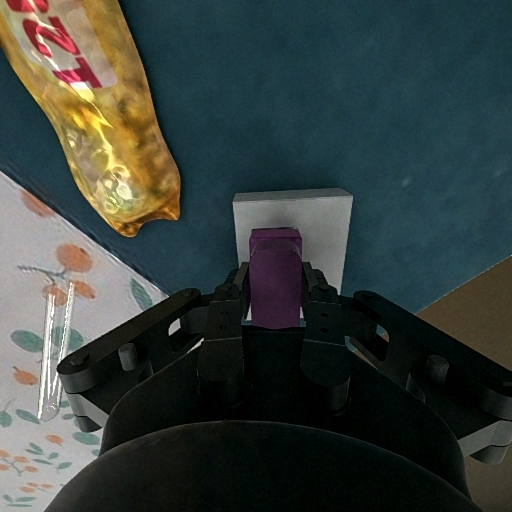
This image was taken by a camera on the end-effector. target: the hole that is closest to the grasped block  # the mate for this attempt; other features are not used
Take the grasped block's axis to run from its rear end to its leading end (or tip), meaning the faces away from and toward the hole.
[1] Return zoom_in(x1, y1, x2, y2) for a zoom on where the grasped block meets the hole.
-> zoom_in(210, 190, 350, 330)
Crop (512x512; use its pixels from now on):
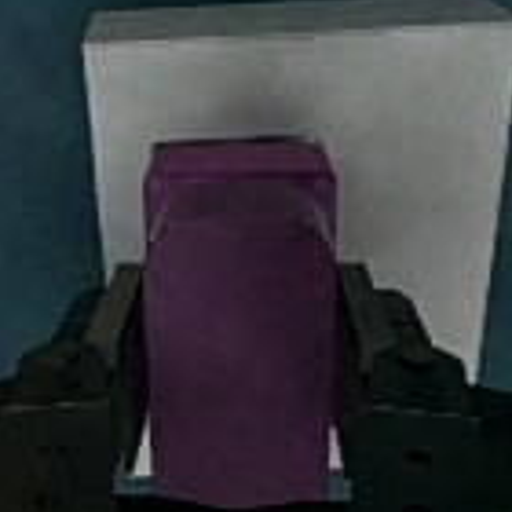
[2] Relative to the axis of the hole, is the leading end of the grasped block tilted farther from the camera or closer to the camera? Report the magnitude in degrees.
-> farther, 8°
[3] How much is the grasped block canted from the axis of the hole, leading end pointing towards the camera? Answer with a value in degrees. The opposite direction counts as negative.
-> -8
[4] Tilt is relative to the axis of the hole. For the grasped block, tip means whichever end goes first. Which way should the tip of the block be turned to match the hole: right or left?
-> Left
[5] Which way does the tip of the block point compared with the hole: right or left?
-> Right
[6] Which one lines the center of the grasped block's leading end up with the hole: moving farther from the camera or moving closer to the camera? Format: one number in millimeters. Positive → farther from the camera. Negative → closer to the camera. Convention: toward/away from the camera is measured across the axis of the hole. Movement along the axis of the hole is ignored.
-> +0.1
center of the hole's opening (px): [239, 289]
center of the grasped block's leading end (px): [240, 303]
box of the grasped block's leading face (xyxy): [153, 142, 327, 445]
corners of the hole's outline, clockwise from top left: [148, 142], [325, 133], [316, 414], [166, 421]
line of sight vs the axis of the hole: 30°
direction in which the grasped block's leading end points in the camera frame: [0.08, -0.33, 0.94]
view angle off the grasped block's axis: 24°
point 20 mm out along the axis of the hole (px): [247, 346]
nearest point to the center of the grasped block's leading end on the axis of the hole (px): [241, 303]
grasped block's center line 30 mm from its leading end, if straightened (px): [254, 398]
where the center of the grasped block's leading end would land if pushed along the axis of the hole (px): [238, 289]
